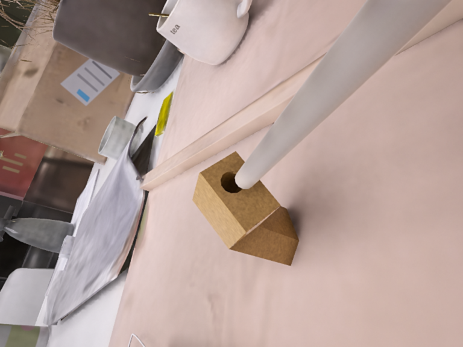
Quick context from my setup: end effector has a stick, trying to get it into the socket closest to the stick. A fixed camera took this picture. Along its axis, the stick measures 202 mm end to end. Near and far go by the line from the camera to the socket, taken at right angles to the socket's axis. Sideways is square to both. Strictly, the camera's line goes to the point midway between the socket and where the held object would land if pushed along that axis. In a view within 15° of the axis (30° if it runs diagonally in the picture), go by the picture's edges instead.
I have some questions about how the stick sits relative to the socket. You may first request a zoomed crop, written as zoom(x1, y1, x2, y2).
zoom(200, 120, 300, 220)
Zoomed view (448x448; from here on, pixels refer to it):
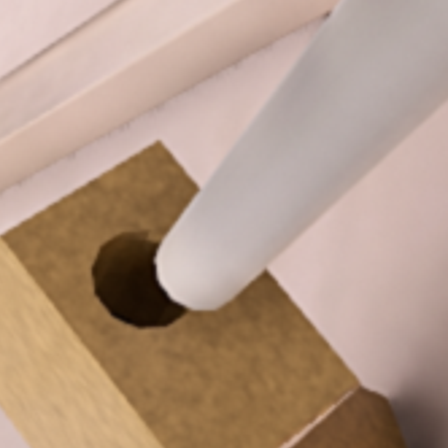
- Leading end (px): x=197, y=269
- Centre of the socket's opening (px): x=144, y=278
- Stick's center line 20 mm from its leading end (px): x=294, y=162
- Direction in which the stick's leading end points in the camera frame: [-0.32, 0.42, 0.85]
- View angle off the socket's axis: 27°
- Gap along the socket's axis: 3.3 mm
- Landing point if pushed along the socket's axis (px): x=188, y=284
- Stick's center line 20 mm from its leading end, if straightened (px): x=265, y=159
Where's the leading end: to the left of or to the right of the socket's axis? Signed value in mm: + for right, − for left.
3.7
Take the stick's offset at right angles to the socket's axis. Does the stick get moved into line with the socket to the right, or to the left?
left
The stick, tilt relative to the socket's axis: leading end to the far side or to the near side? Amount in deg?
3° to the near side
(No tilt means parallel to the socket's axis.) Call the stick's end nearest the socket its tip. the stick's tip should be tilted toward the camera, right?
no
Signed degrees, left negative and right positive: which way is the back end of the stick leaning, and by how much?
+6°
